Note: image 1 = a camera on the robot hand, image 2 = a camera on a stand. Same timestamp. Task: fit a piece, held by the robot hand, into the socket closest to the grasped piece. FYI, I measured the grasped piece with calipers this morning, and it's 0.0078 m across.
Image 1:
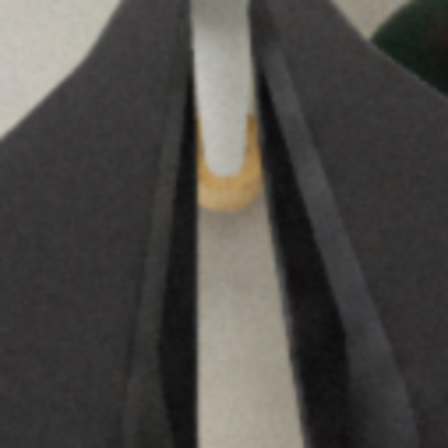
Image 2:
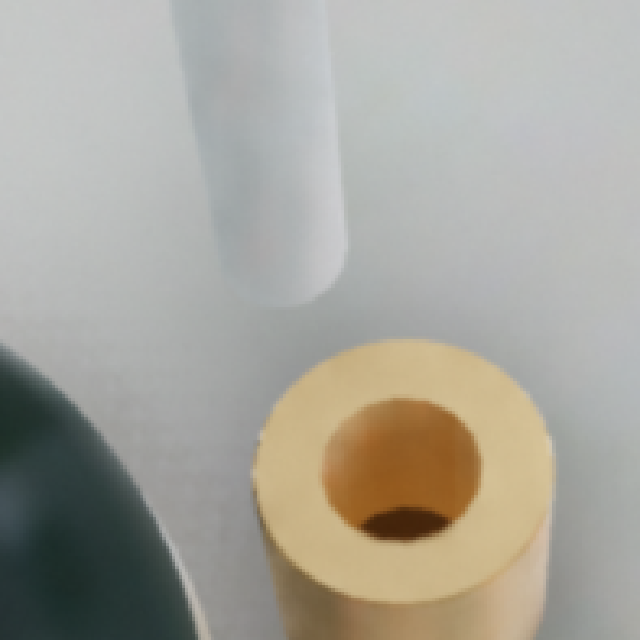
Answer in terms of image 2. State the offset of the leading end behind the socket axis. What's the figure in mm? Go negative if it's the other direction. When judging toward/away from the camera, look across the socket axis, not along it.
5.7

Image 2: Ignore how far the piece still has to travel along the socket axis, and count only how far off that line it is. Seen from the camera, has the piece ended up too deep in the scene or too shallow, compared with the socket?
Too deep

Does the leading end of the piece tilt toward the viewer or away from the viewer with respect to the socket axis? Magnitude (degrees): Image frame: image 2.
0.5 degrees toward

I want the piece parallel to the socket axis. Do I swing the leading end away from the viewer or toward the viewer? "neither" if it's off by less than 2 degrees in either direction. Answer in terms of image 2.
neither
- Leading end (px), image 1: [224, 159]
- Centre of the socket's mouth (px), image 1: [224, 148]
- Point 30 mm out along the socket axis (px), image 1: [225, 114]
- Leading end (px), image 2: [282, 256]
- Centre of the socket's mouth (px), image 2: [400, 469]
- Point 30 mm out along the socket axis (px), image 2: [387, 287]
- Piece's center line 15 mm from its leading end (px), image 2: [266, 140]
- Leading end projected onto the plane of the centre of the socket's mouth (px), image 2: [306, 407]
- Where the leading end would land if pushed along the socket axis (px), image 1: [224, 182]
